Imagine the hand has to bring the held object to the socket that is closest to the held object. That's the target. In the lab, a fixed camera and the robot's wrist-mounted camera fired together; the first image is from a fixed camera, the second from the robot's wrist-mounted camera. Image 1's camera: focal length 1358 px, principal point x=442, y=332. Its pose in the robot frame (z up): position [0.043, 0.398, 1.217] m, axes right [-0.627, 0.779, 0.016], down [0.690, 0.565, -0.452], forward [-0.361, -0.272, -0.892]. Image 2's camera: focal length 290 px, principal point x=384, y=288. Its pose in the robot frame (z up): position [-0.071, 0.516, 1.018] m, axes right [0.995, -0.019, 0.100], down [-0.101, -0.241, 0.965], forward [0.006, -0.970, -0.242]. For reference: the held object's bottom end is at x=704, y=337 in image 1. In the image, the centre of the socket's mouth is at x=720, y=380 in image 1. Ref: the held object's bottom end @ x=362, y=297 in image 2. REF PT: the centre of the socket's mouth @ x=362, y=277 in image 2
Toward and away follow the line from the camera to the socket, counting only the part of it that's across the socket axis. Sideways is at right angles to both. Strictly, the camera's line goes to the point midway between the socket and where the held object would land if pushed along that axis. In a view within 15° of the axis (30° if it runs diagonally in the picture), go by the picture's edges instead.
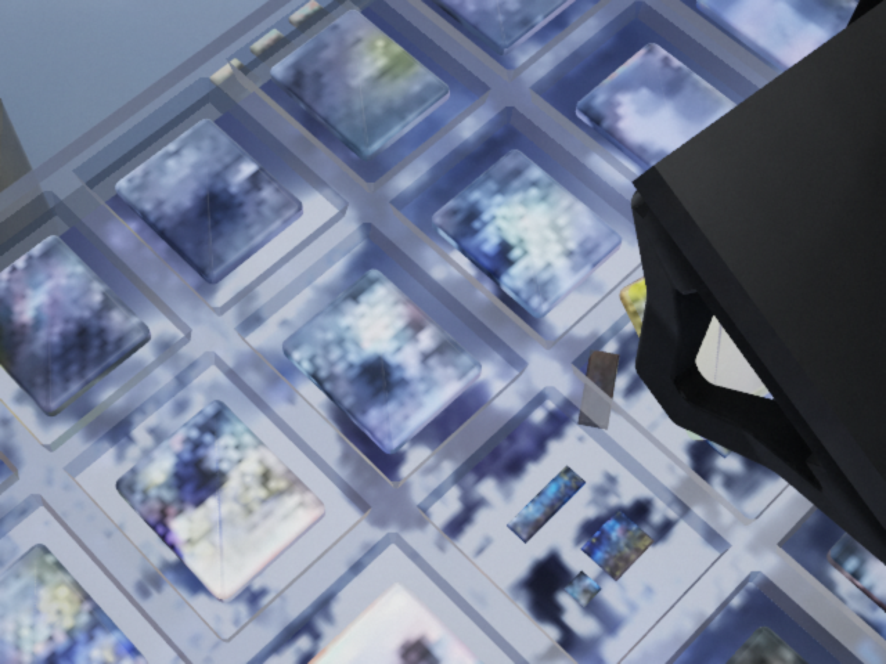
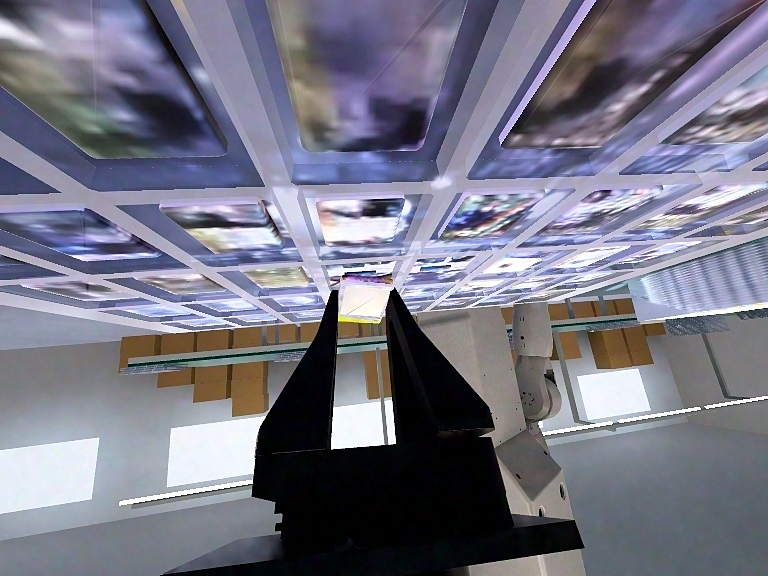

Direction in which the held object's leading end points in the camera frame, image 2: [-0.11, -0.74, 0.67]
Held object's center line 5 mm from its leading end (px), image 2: x=362, y=304
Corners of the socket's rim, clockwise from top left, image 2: x=320, y=265, x=404, y=259, x=391, y=286, x=329, y=291
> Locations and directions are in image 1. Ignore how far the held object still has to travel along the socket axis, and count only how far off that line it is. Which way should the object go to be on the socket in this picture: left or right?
right
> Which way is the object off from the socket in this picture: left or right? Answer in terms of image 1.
left
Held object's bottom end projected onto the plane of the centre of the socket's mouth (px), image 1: x=695, y=356
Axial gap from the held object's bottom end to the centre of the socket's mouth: 8.6 mm
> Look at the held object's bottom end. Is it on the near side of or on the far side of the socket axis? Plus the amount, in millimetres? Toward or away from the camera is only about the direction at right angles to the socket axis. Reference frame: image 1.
Far side, 2.7 mm
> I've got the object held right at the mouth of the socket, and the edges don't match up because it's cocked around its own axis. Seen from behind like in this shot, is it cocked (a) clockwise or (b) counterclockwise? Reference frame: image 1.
a
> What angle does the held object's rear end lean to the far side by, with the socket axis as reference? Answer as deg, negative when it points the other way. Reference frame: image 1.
-9
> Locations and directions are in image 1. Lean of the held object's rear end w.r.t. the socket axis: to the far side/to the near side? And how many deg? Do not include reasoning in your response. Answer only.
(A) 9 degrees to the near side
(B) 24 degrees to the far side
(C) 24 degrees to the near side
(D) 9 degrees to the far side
A
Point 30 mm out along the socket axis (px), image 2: x=367, y=336
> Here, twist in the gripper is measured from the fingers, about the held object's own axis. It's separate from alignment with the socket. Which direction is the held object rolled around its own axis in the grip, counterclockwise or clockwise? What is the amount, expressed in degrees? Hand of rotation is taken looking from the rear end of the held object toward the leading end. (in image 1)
Clockwise, 7 degrees
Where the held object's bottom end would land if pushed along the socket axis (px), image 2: x=360, y=281
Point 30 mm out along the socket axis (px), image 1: x=754, y=309
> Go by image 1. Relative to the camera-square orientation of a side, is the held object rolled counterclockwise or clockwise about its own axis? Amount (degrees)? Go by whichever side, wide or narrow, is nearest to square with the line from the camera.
Counterclockwise, 17 degrees
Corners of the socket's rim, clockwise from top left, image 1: x=570, y=362, x=691, y=251, x=872, y=399, x=753, y=524
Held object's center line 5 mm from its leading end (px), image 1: x=718, y=334
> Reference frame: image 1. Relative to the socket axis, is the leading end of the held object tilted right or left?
Left
